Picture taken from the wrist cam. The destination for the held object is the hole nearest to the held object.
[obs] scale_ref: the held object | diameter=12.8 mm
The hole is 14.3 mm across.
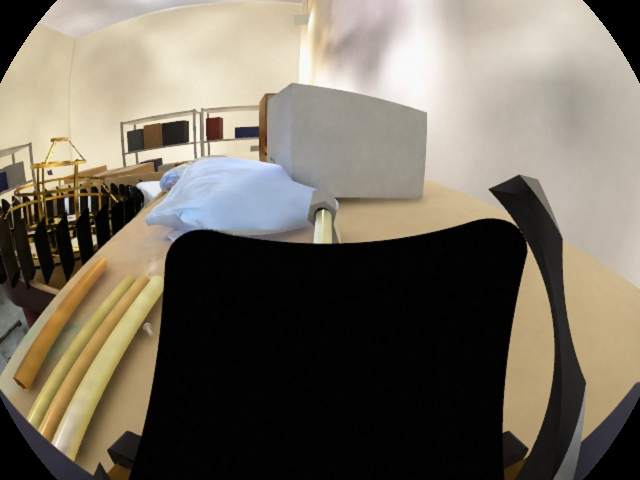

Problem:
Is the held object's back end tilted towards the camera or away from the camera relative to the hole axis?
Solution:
away
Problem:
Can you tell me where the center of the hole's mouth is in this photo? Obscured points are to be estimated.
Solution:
(321, 215)
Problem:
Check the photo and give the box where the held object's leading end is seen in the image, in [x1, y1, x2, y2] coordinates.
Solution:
[316, 209, 331, 223]
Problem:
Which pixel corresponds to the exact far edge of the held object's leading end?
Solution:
(323, 223)
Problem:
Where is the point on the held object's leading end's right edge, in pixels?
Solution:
(331, 216)
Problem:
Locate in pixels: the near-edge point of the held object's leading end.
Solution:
(323, 209)
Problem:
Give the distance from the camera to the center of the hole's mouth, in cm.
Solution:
20.7 cm
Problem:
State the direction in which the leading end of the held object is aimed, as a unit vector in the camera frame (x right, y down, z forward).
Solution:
[0.03, -0.55, 0.83]
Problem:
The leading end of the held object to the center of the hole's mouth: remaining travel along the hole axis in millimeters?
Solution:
Can't tell exactly at this size: probably 0 to 13 mm. A closer look would help.
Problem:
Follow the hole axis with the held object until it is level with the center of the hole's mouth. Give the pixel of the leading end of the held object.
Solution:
(323, 215)
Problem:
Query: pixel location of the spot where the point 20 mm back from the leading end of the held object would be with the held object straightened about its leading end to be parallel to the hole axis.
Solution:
(323, 225)
